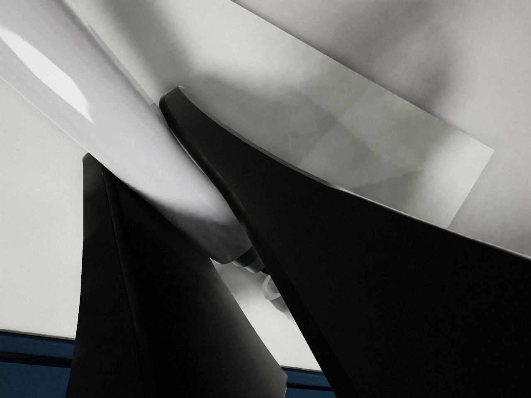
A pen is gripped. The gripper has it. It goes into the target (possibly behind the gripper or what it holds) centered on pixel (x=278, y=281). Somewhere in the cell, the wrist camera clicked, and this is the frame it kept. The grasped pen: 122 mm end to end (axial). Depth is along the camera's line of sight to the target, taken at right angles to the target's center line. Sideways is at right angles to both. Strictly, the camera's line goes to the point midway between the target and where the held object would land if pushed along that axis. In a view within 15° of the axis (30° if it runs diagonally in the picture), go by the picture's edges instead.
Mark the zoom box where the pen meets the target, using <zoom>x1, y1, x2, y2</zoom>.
<zoom>170, 200, 360, 390</zoom>
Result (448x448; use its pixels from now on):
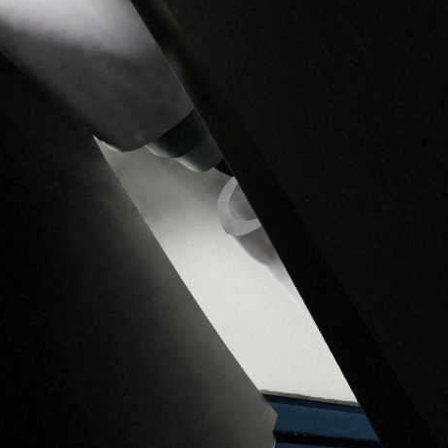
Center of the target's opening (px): (255, 192)
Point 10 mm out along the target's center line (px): (224, 154)
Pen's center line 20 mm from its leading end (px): (158, 99)
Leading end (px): (232, 175)
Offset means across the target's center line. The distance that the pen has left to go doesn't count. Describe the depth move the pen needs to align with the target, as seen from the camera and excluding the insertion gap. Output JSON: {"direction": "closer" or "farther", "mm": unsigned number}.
{"direction": "farther", "mm": 12}
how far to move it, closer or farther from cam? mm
farther, 12 mm
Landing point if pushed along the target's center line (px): (281, 233)
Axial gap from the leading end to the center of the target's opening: 14 mm
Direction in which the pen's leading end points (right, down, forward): [0.48, 0.66, 0.57]
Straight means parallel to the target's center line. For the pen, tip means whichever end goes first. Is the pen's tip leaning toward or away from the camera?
It's leaning away from the camera.
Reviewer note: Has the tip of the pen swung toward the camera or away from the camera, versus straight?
The tip has swung 15° away from the camera.
